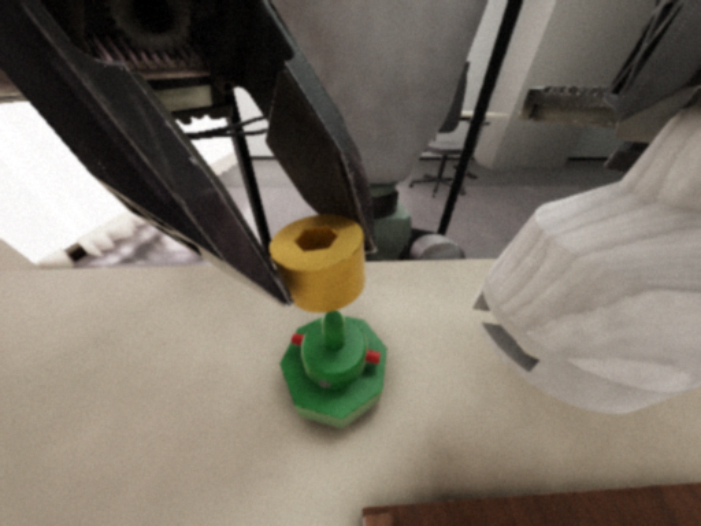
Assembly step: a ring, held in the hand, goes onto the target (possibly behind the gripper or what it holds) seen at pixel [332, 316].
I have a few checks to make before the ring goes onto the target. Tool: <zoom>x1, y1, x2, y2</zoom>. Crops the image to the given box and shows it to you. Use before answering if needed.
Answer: <zoom>260, 230, 400, 370</zoom>
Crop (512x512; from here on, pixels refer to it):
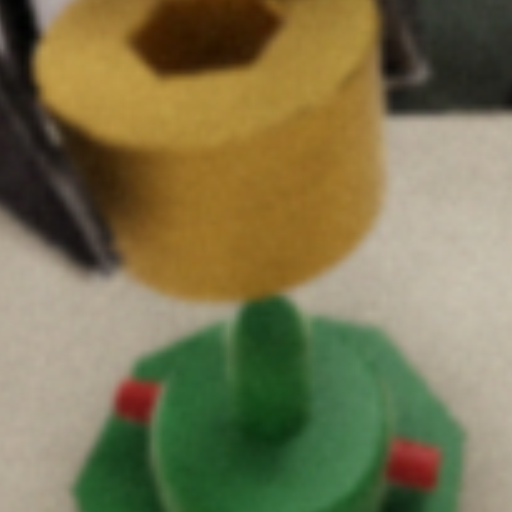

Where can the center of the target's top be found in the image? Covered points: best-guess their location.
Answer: (267, 315)

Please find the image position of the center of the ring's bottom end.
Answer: (242, 183)

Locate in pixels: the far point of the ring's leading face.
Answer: (237, 92)

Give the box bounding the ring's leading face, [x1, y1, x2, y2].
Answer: [97, 90, 388, 305]

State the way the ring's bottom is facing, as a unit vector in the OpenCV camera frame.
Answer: [0.09, 0.75, 0.66]

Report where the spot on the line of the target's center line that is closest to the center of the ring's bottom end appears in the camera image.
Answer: (260, 196)

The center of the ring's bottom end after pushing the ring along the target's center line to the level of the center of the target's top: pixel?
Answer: (251, 302)

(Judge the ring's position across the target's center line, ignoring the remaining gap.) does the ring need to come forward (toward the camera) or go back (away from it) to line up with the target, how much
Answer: forward, 2 mm

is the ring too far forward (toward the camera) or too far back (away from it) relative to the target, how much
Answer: too far back, 2 mm

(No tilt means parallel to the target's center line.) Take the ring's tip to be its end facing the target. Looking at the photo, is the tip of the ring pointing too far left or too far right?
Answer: It's pointing too far right.

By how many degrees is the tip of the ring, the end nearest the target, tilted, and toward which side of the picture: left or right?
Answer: 6.2° to the right

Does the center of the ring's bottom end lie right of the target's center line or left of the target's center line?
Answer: left
